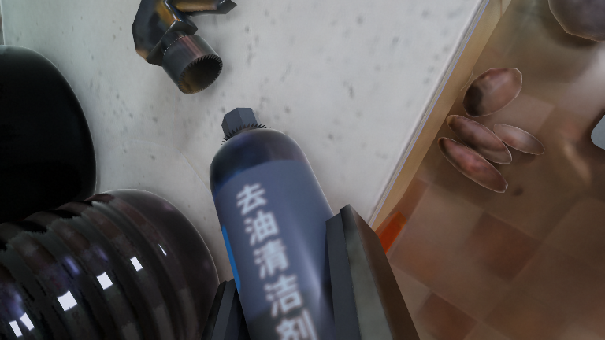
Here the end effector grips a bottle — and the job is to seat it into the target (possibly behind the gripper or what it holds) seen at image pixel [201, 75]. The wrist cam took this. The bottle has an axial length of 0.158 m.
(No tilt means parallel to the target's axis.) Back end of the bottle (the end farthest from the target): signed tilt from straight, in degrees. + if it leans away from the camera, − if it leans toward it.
-21°

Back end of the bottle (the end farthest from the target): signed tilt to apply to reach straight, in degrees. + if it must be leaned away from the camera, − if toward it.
21°

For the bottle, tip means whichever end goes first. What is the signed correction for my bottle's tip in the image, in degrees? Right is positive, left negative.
-15°
